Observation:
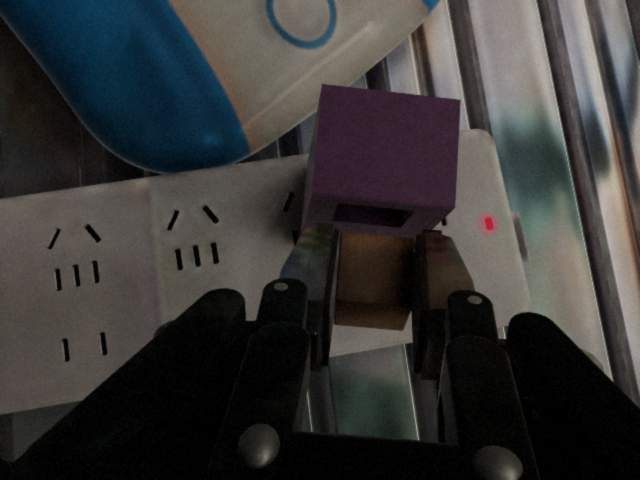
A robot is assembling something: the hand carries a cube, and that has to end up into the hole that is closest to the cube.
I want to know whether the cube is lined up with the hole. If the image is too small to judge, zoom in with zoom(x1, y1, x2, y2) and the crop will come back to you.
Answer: zoom(300, 160, 520, 380)
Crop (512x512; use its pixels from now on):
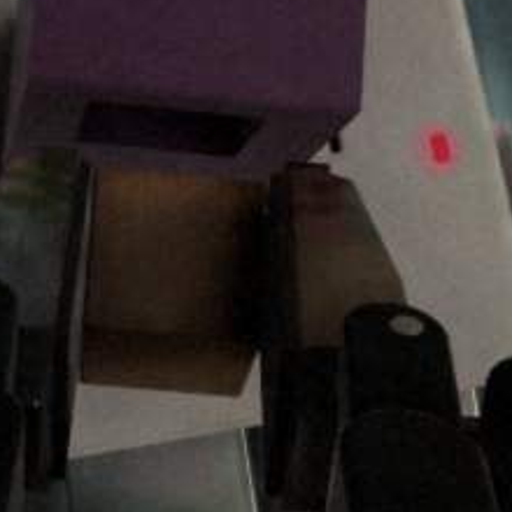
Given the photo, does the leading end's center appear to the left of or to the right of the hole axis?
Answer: right
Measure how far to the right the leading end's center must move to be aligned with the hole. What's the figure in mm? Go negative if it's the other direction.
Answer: -2
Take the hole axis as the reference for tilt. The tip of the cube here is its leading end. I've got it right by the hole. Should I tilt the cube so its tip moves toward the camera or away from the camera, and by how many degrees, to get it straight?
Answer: Tip toward the camera, 13°
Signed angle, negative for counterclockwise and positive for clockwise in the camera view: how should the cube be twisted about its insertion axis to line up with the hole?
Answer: 5°
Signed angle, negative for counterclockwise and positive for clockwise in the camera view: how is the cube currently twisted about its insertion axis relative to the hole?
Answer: -5°
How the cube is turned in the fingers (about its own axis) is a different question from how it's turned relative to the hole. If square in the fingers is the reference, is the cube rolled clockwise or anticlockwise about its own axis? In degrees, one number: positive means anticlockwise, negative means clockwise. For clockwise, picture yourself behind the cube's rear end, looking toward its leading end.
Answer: -2
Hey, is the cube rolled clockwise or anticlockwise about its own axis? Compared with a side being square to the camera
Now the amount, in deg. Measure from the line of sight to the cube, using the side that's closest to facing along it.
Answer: clockwise, 3°
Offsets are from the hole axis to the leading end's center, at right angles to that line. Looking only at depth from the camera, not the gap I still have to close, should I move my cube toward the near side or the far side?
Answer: Toward the far side.
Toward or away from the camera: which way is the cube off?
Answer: Toward the camera
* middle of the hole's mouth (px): x=165, y=130
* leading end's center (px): x=174, y=209
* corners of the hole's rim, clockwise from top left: x=88, y=99, x=267, y=118, x=234, y=157, x=72, y=140
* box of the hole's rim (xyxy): [72, 99, 267, 157]
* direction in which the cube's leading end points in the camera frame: [0.09, -0.90, 0.43]
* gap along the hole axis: 10 mm
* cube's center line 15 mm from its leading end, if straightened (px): x=165, y=334
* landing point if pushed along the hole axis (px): x=181, y=124
